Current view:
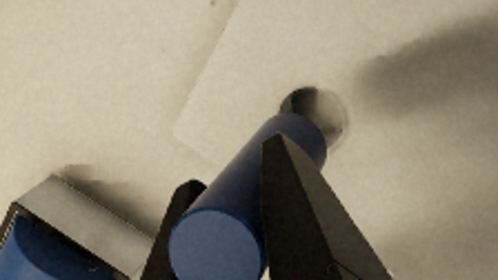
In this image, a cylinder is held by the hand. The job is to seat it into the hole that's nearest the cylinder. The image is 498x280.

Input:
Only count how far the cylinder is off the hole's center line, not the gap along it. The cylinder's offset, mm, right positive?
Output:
1.9 mm

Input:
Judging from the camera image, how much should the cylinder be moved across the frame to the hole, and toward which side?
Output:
1.9 mm toward the left

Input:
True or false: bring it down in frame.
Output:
True

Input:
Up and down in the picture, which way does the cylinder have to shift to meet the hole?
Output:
Down

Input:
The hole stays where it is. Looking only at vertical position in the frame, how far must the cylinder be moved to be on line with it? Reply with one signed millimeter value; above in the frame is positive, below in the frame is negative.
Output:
-2.7 mm
